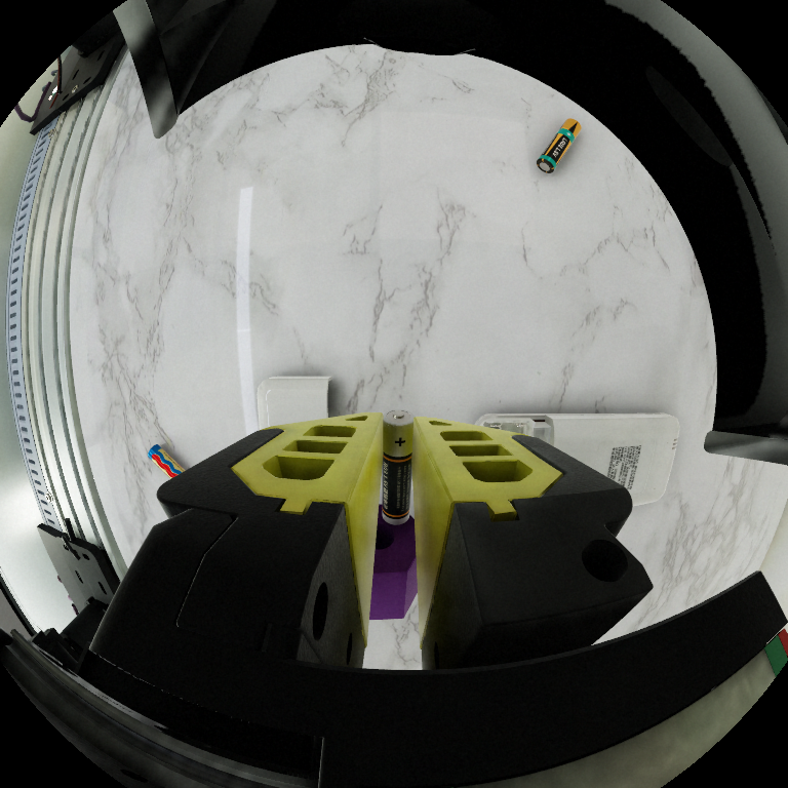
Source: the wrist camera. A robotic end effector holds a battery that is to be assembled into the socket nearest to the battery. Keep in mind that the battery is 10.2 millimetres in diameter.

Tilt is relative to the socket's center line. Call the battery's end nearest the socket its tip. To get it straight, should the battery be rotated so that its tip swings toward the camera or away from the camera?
Away from the camera

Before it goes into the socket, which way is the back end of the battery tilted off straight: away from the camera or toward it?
The back end is tilted 5° away from the camera.

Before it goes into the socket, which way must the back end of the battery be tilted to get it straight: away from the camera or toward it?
The back end must be tilted 5° toward the camera.

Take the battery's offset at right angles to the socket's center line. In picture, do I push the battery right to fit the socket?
No

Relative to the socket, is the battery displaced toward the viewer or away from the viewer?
Away from the viewer
